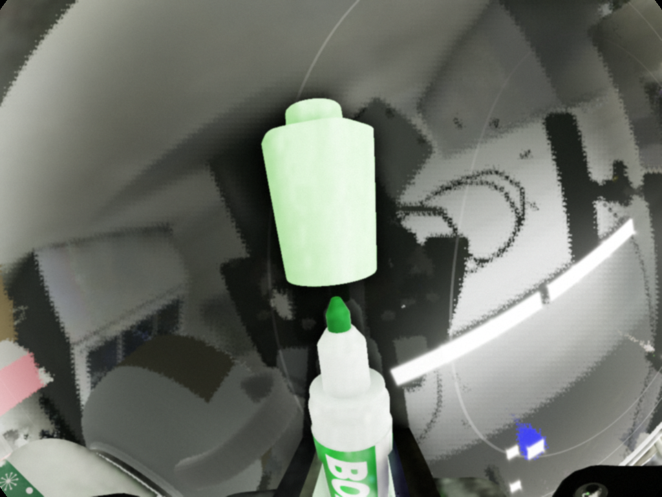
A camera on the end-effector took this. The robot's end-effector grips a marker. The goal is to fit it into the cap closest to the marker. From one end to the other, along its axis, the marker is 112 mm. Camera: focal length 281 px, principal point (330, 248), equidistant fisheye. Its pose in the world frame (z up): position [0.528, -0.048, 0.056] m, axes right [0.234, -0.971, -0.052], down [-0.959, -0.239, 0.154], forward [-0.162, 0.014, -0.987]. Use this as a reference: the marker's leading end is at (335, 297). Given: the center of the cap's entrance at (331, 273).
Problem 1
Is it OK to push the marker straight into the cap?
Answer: Yes. It's lined up and straight, so push it straight in.
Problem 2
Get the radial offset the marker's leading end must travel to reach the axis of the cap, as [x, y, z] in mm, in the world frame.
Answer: [0.0, 0.1, 1.6]
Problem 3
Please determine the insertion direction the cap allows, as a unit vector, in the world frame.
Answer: [0.94, 0.34, 0.00]
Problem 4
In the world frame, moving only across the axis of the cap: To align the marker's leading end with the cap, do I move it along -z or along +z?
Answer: +z
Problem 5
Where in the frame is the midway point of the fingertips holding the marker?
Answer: (358, 464)
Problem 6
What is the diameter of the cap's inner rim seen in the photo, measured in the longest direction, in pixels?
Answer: 82
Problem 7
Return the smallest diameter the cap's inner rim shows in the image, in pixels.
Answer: 19
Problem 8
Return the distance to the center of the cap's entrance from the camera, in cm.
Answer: 4.7 cm
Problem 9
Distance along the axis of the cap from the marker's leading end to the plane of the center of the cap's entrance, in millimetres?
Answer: 4.9 mm
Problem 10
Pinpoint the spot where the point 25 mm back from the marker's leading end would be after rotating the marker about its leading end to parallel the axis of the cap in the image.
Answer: (348, 405)
